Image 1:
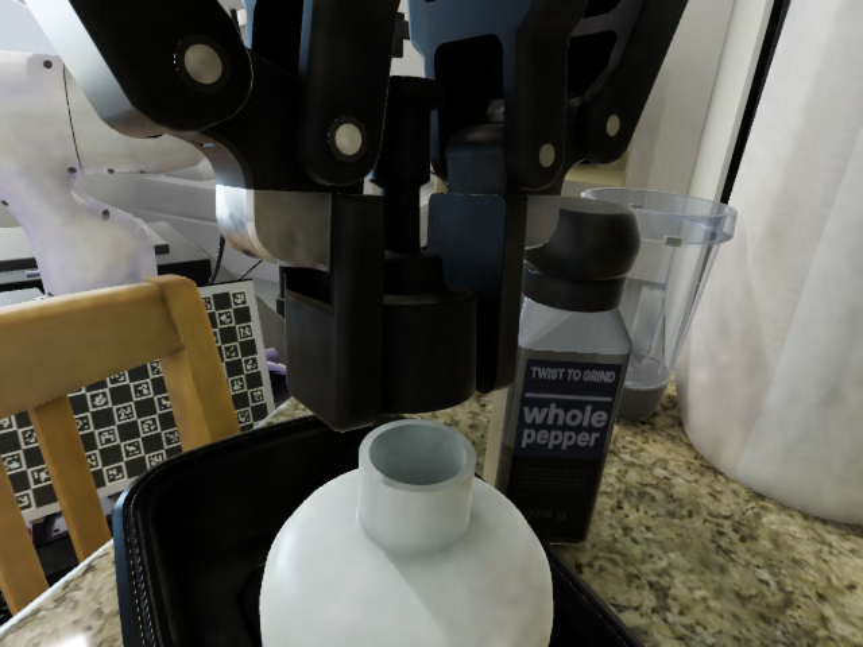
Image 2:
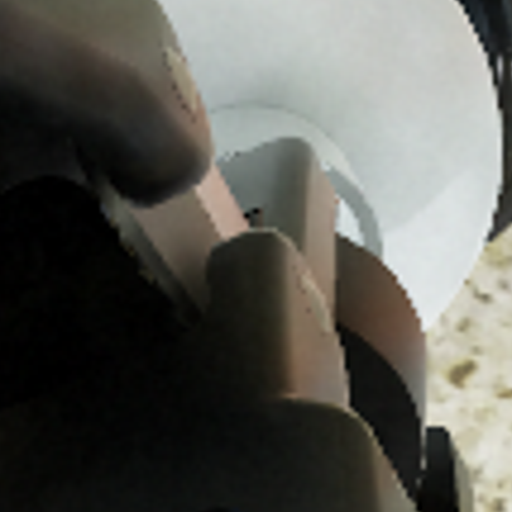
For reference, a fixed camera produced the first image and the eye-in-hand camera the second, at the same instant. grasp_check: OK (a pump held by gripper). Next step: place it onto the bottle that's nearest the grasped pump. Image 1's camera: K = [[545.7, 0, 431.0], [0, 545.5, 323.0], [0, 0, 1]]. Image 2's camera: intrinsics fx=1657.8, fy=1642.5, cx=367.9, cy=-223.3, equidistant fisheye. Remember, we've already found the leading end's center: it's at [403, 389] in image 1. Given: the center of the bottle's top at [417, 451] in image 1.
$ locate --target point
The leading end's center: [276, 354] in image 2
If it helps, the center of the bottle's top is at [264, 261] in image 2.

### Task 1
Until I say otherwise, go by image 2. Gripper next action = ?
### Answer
Tilt the pump's rear end 12° right, pivoting on its leading end. Move the pump 1.2 mm right and 3.4 mm closer to the camera. Then push it straight on.
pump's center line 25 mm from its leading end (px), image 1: [402, 259]
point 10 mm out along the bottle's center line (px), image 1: [420, 410]
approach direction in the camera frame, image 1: [-0.06, 0.92, 0.39]
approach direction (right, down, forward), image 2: [-0.16, -0.08, 0.98]
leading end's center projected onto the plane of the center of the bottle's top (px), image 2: [261, 294]
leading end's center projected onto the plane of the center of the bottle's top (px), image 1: [400, 452]
